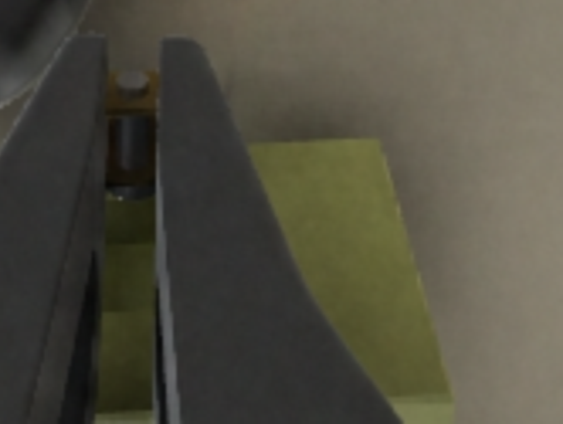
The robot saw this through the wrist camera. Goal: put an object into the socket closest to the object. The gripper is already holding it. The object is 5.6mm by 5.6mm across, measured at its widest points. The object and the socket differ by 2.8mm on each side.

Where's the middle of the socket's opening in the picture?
(135, 251)
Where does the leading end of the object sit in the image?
(133, 190)
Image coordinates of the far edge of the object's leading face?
(132, 171)
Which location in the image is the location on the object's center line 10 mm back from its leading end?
(132, 82)
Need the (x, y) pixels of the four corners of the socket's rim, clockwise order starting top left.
(70, 201), (192, 195), (205, 306), (73, 313)
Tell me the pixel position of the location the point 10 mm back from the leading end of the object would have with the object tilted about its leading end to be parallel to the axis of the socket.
(131, 101)
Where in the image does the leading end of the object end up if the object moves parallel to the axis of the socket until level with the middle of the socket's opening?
(134, 284)
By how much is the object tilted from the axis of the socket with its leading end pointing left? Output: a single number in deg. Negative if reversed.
0
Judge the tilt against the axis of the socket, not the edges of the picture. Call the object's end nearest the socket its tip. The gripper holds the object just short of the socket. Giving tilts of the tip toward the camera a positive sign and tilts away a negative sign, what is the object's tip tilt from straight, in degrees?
+13°
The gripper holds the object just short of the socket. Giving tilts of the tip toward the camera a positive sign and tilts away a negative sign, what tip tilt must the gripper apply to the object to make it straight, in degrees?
-13°
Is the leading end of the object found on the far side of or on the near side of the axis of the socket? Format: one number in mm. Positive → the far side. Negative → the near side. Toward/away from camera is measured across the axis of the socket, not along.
-3.2
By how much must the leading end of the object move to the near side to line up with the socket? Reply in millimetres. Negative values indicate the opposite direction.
-3.2
